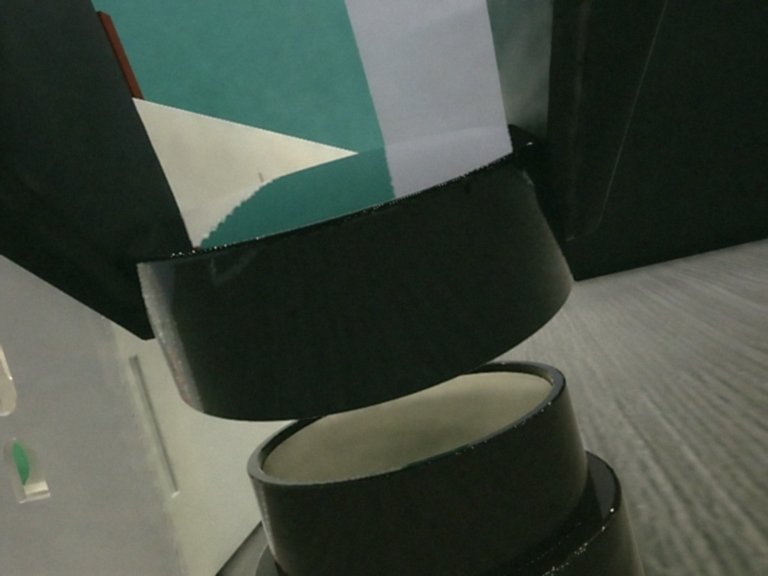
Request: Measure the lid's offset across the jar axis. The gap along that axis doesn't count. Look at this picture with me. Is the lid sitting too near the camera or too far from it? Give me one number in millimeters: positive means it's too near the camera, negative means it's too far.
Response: +5.4 mm
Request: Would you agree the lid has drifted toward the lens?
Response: Yes
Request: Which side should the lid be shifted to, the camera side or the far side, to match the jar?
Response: The far side, 5.4 mm.
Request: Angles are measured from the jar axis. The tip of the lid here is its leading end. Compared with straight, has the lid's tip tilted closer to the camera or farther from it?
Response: Farther from the camera.
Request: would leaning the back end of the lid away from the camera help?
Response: yes
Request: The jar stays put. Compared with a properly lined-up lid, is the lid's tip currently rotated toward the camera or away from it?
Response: The tip is rotated 12.8° away from the camera.
